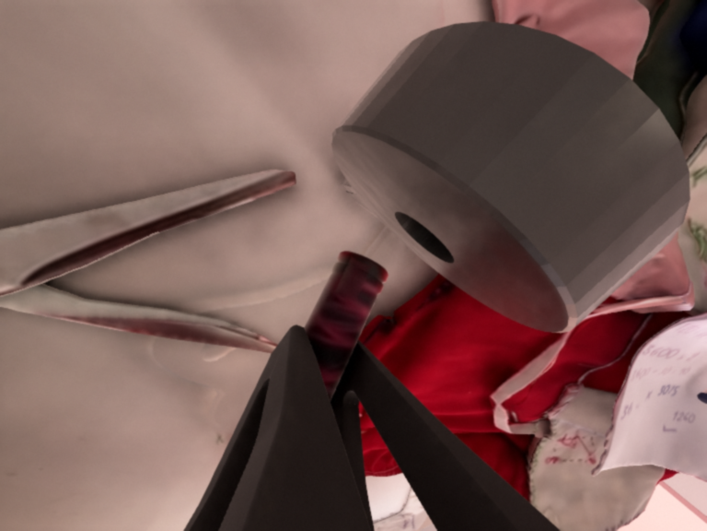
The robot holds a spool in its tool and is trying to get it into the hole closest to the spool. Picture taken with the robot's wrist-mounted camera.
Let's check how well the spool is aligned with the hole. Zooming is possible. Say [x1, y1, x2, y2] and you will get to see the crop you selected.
[260, 140, 510, 390]
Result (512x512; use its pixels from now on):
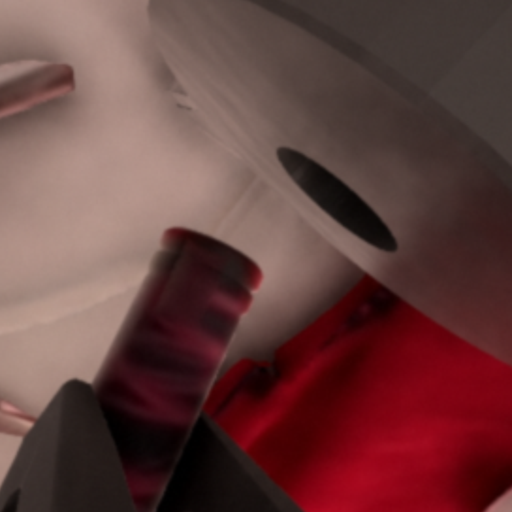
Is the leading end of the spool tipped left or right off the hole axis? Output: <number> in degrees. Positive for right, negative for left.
-18
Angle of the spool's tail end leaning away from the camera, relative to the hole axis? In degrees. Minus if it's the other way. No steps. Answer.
-14
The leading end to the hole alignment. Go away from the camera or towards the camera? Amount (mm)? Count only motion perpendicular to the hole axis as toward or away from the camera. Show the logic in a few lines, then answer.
Leading end at (215, 249), hole at (333, 200)
Gap along the axis ≈ 16.3 mm
Pushed straight in, it lands at (285, 173)
Its miss has a component of 11.7 px away from the camera
Scale that way ≈ 1.39 px/mm
Offset = 11.7 / 1.39 = 8.4 mm
Answer: Towards, 8.4 mm
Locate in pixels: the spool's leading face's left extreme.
(166, 226)
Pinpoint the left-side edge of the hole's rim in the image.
(276, 149)
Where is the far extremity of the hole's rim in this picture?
(320, 207)
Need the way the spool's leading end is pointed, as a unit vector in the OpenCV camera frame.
[0.43, -0.89, 0.15]
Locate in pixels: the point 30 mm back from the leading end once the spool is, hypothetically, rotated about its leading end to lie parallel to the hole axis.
(94, 380)
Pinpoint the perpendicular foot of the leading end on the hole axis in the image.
(251, 287)
